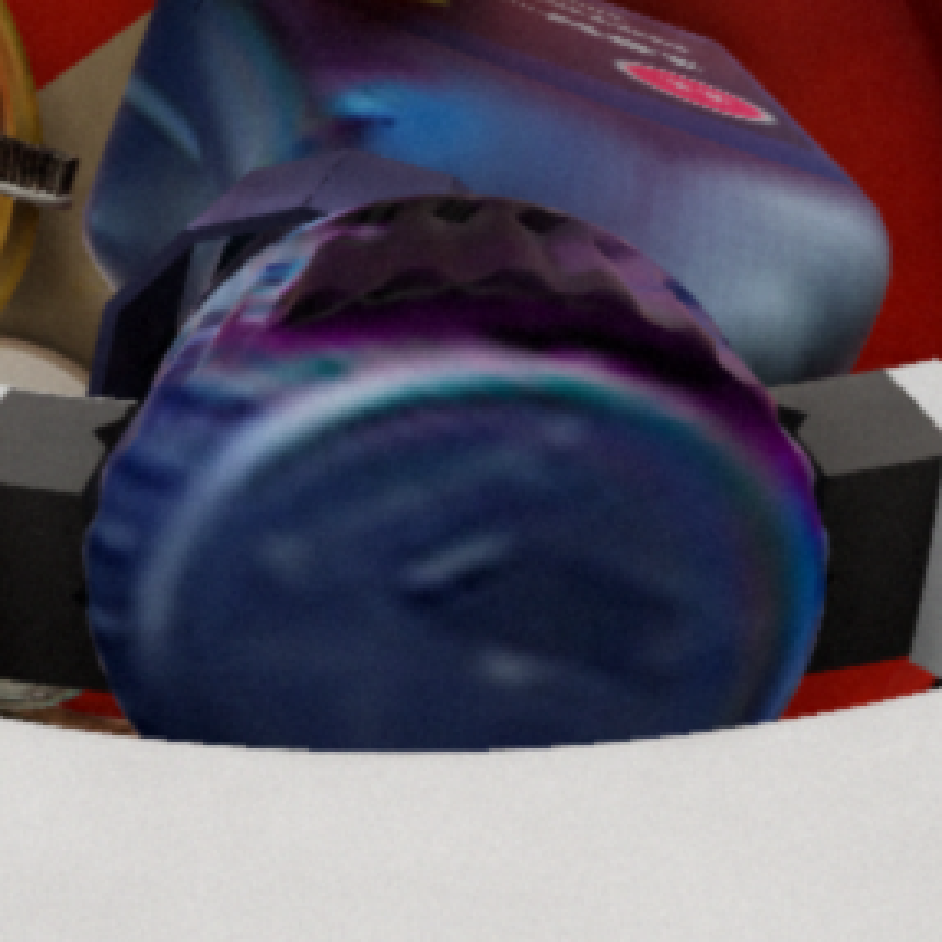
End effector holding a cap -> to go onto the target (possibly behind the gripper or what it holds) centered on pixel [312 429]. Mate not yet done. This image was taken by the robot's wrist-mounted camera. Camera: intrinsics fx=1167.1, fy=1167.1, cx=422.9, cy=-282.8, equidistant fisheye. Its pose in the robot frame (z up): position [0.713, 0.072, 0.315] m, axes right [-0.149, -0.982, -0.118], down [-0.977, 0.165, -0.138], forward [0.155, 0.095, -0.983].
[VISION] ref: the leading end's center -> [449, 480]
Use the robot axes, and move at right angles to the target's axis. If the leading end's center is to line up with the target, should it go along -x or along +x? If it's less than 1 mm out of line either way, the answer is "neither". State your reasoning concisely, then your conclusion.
Move right ≈ -12.1 mm, along [-0.43, -0.90, 0.00]
Move to the far side ≈ 4.2 mm, along [-0.90, 0.43, 0.00]
x: -12.1 × -0.43 + 4.2 × -0.9 = 1.4 mm
Final answer: +x
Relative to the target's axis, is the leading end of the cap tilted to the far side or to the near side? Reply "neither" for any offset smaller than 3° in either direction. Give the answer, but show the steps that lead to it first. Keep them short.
Leading end at [449, 480]
20 mm back along its center line: [457, 586]
If it were straight, that would be at [418, 619]
The difference has a component of 39.8 px to the near side
At about 11.86 px/mm, that's 39.8 / 11.86 = 3.4 mm
Its tail end leans asin(3.4 / 20) = 10° that way, so its leading end points to the far side
Final answer: Far side
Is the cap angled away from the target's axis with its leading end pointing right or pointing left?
Left
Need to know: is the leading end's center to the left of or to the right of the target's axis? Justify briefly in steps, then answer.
Leading end at [449, 480], target at [312, 429]
Gap along the axis ≈ 8.6 mm
Pushed straight on, it lands at [459, 433]
Its miss has a component of 140.1 px right
Scale that way ≈ 11.55 px/mm
Offset = 140.1 / 11.55 = 12.1 mm
Final answer: Right
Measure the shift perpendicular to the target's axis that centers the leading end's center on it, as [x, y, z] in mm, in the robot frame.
[1.4, 12.8, 0.0]
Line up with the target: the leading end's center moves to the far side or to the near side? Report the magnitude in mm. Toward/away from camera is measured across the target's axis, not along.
4.2 mm to the far side
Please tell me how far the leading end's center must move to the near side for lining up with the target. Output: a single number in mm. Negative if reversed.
-4.2
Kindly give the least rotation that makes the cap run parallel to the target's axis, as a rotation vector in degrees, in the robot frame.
[-8, -7, 0]
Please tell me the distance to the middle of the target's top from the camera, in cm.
10.8 cm
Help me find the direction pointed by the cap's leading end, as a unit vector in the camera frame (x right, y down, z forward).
[0.00, 0.28, 0.96]
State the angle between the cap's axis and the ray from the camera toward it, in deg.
22
